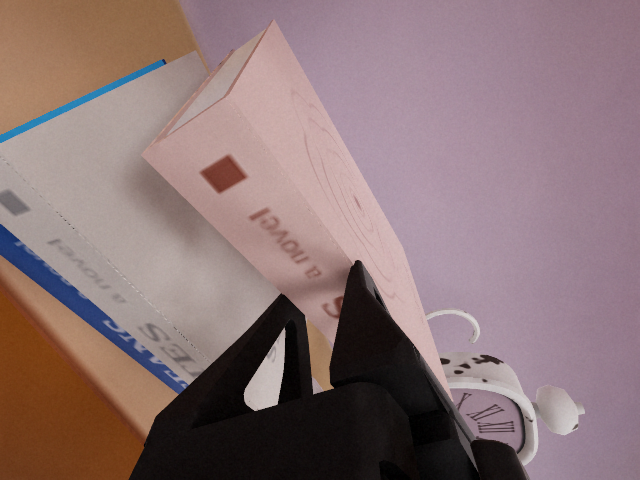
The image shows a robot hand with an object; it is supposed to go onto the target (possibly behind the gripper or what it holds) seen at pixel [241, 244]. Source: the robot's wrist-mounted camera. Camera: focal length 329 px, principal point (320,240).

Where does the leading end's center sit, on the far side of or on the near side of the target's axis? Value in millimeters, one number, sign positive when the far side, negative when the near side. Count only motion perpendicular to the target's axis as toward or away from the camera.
11.9
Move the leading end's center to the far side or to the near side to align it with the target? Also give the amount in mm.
Near side, 11.9 mm
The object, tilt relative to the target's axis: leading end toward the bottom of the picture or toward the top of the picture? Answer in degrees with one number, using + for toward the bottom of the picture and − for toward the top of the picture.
11
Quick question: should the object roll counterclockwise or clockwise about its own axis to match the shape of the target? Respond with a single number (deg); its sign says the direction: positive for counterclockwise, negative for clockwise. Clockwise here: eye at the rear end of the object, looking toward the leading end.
-4
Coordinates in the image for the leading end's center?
(319,236)
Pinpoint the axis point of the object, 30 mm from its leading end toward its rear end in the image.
(358,219)
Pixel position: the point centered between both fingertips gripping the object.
(326,284)
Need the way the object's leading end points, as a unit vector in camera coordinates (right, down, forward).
[-0.86, 0.40, 0.31]
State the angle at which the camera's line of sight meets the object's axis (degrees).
72°
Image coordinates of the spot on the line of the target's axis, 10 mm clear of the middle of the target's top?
(253,242)
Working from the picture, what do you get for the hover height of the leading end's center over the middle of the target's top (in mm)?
55.0 mm
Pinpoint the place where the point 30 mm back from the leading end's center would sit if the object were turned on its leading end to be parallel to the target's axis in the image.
(361,227)
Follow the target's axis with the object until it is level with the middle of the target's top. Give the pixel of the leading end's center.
(252,252)
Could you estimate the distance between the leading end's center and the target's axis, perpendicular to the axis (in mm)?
13.9 mm
